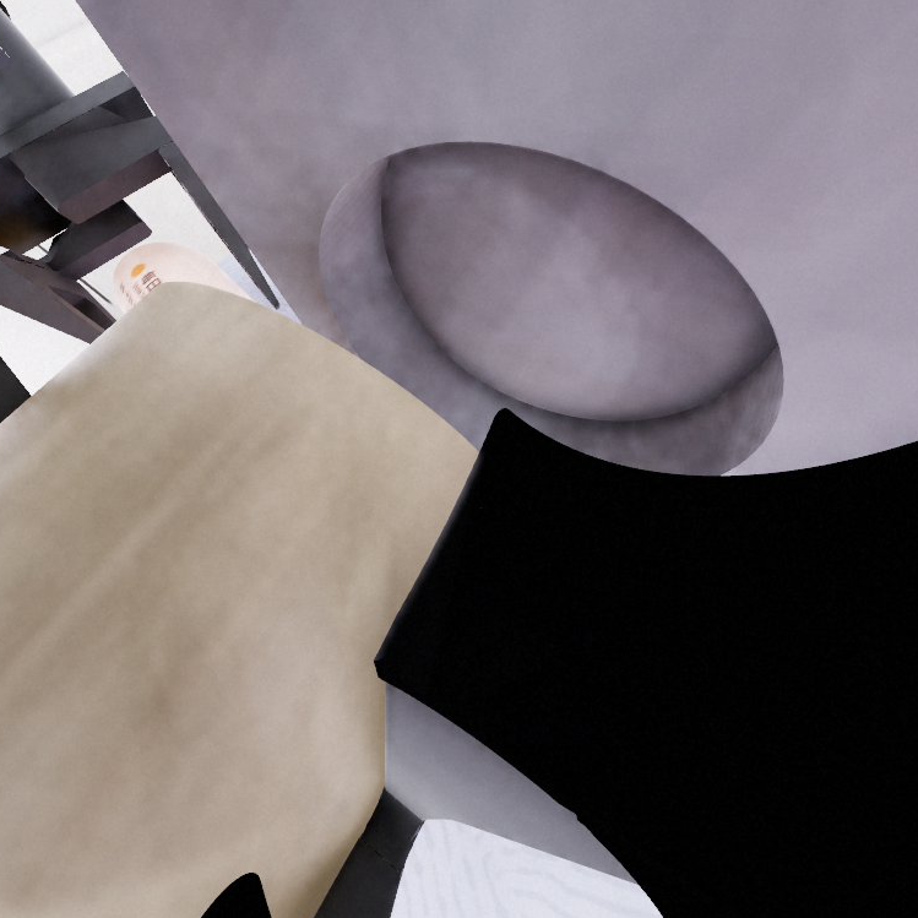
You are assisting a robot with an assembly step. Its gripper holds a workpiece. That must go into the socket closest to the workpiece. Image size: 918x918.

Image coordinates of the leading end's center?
(351, 429)

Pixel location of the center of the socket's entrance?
(505, 388)

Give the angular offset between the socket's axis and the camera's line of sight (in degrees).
59.2 degrees

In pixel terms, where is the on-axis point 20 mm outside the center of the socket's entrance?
(457, 480)

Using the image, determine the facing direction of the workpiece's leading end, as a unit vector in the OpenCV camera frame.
[0.46, -0.83, 0.32]

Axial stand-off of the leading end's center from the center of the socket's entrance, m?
0.0174 m

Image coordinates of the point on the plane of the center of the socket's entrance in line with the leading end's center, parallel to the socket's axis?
(392, 367)

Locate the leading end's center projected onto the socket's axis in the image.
(463, 467)

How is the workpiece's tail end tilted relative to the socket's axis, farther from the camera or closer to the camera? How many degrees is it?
closer, 0.3 degrees

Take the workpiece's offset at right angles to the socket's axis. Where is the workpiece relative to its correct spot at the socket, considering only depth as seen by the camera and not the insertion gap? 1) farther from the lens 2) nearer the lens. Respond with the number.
1

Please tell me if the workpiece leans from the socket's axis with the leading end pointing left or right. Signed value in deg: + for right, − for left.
0.4
